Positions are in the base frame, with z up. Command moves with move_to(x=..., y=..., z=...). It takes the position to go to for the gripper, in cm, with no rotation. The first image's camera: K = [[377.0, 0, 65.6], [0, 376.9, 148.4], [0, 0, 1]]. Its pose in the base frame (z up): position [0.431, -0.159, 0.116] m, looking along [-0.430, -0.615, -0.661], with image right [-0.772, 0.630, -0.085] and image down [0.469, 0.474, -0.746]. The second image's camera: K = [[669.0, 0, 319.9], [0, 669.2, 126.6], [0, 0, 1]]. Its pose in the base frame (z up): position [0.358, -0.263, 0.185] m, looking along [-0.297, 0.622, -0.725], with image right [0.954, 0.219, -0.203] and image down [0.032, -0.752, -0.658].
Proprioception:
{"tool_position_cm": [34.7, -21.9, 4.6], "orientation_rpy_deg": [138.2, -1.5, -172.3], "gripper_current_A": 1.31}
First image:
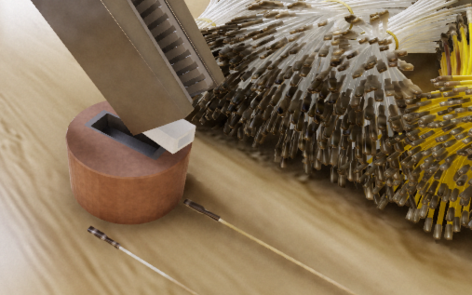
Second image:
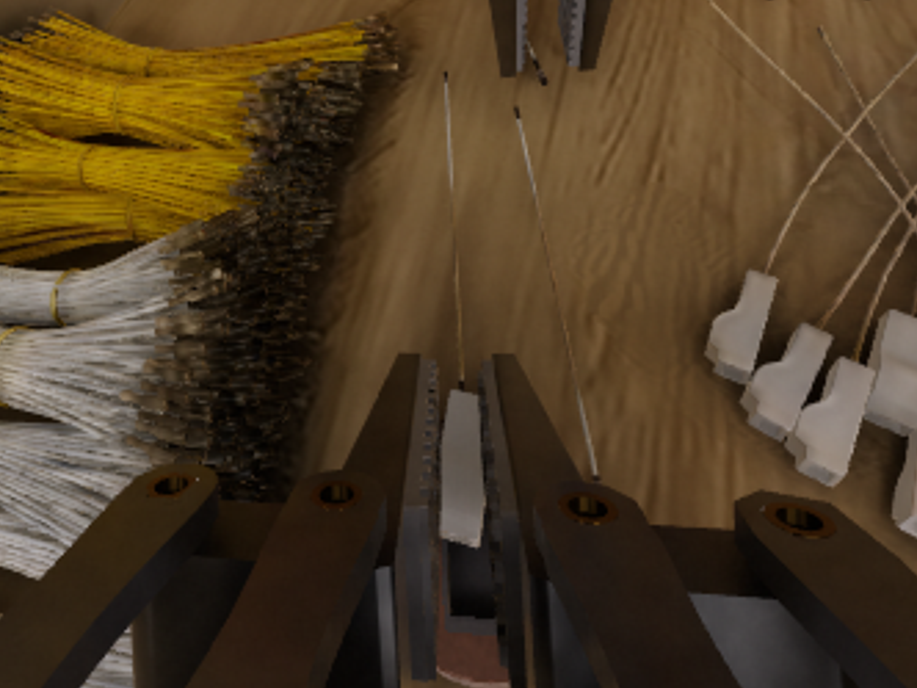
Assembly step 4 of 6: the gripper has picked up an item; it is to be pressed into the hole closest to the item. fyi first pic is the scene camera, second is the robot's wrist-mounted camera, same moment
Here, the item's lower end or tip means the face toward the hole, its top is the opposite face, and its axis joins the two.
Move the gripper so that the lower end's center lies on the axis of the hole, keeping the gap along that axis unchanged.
move_to(x=34.9, y=-22.9, z=4.6)
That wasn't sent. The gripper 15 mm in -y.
move_to(x=34.7, y=-23.4, z=4.6)
